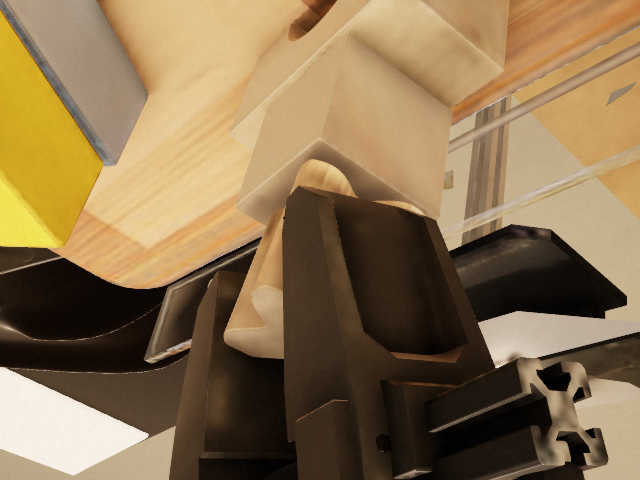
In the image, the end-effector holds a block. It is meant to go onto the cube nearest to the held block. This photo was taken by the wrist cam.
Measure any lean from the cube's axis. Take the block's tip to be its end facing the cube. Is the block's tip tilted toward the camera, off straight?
No.

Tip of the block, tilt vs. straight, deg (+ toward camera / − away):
-2°

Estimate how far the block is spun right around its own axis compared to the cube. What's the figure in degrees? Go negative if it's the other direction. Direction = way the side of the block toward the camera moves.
-14

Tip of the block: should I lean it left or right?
Left.

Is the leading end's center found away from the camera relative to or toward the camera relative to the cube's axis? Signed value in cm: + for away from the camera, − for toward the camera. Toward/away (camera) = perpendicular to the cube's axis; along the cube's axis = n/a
-0.44

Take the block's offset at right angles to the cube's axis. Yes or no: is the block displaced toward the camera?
Yes

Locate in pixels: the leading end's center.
[344, 219]

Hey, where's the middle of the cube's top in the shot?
[333, 214]

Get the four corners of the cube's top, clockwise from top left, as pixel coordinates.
[231, 208], [318, 137], [443, 220], [344, 274]

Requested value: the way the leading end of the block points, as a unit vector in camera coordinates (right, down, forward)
[0.25, -0.76, 0.60]

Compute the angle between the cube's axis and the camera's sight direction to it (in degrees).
53 deg

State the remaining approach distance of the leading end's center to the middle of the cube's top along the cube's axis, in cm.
0.38 cm

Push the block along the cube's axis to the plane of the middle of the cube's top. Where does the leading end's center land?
[347, 203]

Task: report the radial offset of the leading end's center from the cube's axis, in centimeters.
0.49 cm
